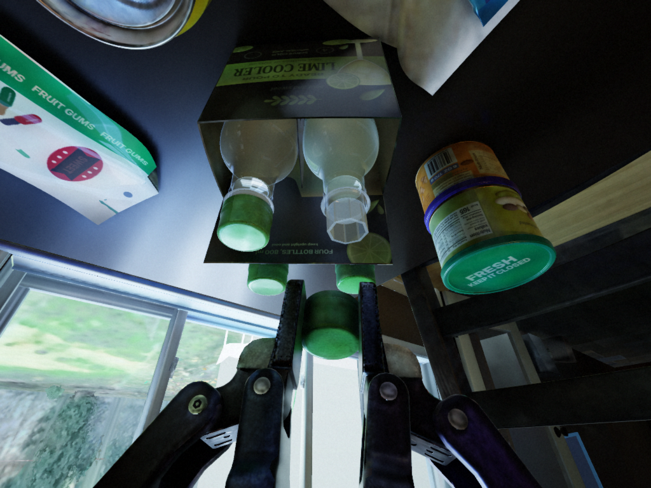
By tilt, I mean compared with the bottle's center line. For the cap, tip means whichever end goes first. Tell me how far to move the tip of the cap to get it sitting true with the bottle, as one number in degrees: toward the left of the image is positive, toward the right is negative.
3°
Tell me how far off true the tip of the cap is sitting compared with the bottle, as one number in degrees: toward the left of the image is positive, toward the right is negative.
-3°
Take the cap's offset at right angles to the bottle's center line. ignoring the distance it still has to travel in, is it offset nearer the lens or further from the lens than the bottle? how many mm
further from the lens, 9 mm
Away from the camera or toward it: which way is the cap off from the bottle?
away
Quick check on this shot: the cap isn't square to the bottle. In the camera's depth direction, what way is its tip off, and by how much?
Away from the camera, 17°
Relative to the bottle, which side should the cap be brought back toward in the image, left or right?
Right
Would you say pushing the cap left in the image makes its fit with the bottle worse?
Yes
